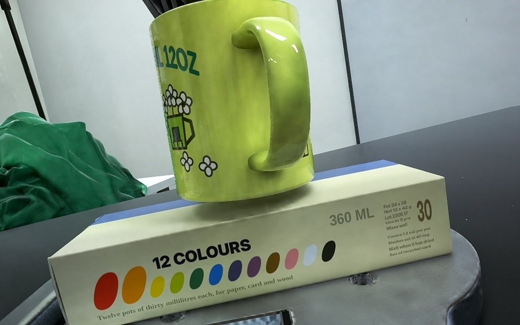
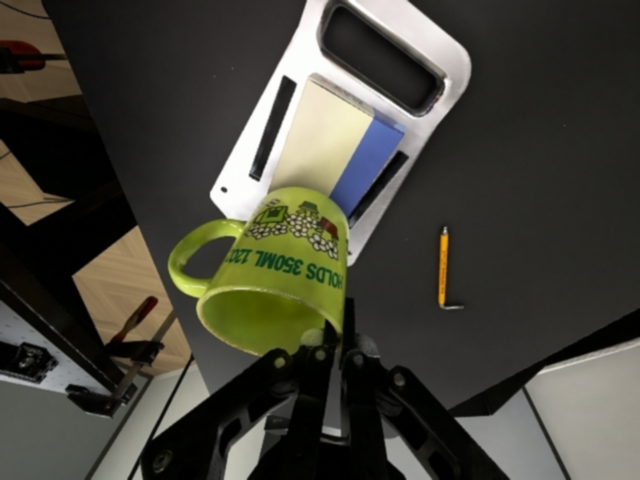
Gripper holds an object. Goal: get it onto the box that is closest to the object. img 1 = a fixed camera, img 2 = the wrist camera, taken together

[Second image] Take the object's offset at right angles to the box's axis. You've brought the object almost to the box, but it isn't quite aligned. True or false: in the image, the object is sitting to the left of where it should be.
False
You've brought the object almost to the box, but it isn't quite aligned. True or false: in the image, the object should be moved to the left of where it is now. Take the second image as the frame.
True
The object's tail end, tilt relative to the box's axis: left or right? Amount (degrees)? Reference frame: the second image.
Right, 0.9 degrees
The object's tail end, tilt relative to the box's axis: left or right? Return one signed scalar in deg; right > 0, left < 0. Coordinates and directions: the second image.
+0.9
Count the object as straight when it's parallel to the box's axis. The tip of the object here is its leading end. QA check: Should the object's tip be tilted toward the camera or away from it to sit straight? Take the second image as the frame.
The tip should be tilted 3.1° away from the camera.
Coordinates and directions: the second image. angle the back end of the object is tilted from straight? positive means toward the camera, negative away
-3.1°
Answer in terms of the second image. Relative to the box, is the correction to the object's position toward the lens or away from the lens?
Toward the lens
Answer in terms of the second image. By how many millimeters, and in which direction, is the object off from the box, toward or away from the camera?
1 mm away from the camera
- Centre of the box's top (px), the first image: (248, 198)
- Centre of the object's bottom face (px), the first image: (246, 184)
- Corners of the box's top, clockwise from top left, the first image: (43, 259), (100, 215), (383, 159), (446, 176)
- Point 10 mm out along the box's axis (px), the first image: (245, 183)
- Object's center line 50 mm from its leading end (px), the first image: (235, 103)
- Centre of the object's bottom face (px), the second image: (301, 228)
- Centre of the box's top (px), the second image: (300, 221)
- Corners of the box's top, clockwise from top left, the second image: (308, 73), (407, 131), (295, 294), (238, 272)
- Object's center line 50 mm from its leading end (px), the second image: (288, 271)
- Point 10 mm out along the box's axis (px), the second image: (297, 227)
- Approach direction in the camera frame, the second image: [0.13, -0.62, 0.77]
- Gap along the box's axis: 8 mm
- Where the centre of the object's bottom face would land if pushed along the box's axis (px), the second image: (303, 223)
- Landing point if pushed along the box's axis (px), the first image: (249, 197)
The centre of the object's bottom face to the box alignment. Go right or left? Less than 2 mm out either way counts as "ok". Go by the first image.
ok
